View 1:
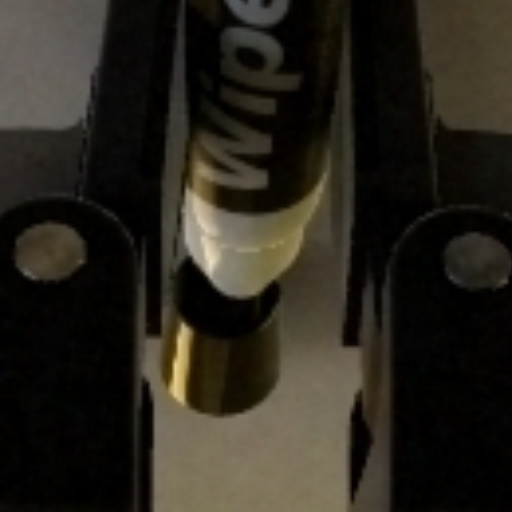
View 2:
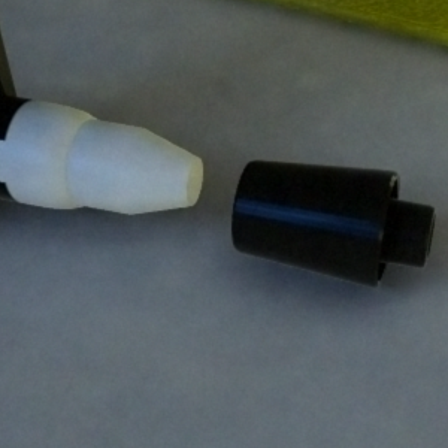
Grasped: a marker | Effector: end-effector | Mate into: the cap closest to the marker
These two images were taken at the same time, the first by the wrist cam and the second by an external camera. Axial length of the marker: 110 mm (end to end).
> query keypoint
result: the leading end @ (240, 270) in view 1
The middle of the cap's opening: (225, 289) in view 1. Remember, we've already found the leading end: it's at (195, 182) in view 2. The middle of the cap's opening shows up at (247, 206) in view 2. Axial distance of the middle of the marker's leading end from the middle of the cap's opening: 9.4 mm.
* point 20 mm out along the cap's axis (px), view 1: (232, 213)
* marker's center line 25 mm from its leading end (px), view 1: (249, 165)
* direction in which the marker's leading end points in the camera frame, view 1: [-0.02, 0.50, 0.87]
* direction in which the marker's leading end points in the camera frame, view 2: [0.98, 0.19, -0.09]
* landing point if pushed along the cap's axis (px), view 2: (250, 191)
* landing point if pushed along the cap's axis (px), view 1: (236, 303)

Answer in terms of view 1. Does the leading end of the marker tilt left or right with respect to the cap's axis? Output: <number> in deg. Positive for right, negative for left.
0

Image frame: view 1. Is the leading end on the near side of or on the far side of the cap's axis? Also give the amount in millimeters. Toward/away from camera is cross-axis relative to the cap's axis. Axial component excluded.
1.9 mm to the near side

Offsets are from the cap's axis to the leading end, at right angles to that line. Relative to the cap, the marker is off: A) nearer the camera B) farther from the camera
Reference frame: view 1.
A

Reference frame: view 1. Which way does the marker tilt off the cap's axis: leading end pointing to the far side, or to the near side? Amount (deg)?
1° to the far side
